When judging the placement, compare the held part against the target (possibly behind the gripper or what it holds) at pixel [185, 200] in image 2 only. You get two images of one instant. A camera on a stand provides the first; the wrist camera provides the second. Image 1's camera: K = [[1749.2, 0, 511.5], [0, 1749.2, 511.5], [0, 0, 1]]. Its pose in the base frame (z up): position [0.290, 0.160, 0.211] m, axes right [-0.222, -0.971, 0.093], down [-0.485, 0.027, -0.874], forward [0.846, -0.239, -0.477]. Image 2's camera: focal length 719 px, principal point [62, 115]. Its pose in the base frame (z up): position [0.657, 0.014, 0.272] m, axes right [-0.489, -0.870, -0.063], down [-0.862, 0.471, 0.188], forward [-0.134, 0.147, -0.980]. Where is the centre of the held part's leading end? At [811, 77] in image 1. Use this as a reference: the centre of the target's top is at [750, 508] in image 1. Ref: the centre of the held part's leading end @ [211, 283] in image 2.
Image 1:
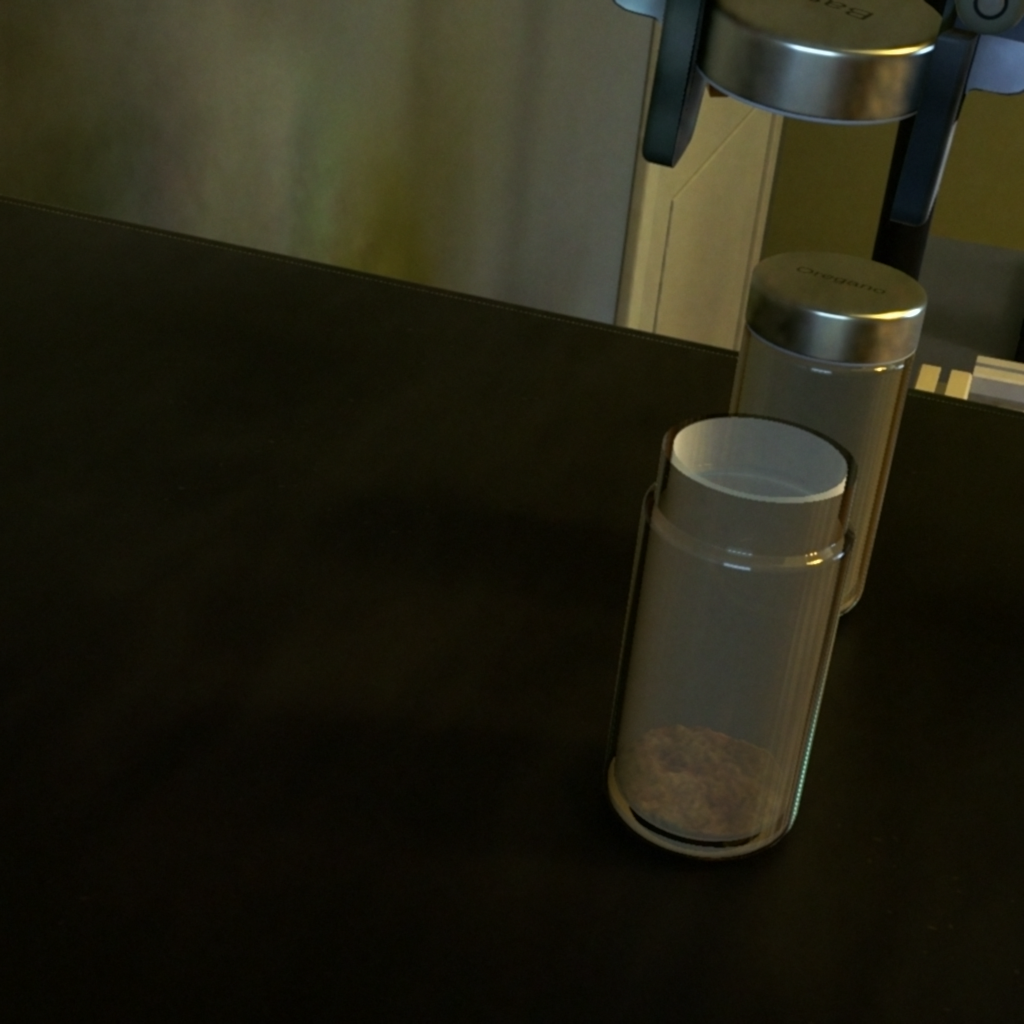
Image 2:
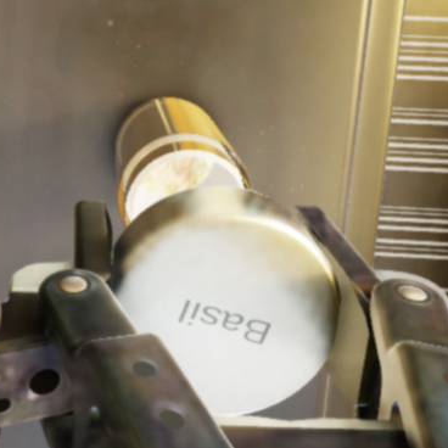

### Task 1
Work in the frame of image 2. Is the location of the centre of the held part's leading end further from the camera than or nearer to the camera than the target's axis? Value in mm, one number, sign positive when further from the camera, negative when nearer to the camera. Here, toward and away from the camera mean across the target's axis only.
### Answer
-10.0
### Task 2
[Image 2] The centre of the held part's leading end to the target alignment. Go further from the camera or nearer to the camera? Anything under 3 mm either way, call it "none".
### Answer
Further
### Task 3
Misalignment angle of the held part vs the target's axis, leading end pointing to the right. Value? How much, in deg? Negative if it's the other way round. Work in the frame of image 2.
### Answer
0
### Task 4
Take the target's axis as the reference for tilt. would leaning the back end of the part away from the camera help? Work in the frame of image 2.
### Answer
no
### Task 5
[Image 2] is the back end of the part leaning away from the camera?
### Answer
yes
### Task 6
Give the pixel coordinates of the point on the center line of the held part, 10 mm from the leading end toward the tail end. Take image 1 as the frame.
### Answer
[822, 24]
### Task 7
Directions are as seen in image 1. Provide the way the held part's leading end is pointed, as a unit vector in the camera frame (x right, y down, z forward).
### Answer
[-0.10, 0.81, 0.58]
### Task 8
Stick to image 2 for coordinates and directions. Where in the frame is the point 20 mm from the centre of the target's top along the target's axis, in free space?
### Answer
[192, 220]
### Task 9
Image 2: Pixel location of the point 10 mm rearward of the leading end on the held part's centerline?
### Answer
[220, 310]
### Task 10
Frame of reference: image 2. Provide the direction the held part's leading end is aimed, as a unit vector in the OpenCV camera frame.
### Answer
[0.02, -0.29, 0.96]
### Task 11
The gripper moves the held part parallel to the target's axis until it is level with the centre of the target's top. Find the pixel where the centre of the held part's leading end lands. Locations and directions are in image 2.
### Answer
[173, 172]
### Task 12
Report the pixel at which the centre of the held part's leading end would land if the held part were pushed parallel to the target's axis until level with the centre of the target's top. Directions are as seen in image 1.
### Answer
[739, 485]
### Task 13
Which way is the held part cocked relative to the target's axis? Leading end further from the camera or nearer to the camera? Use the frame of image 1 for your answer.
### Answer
Further
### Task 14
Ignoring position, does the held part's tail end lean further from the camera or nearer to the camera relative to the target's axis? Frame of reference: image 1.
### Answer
Nearer
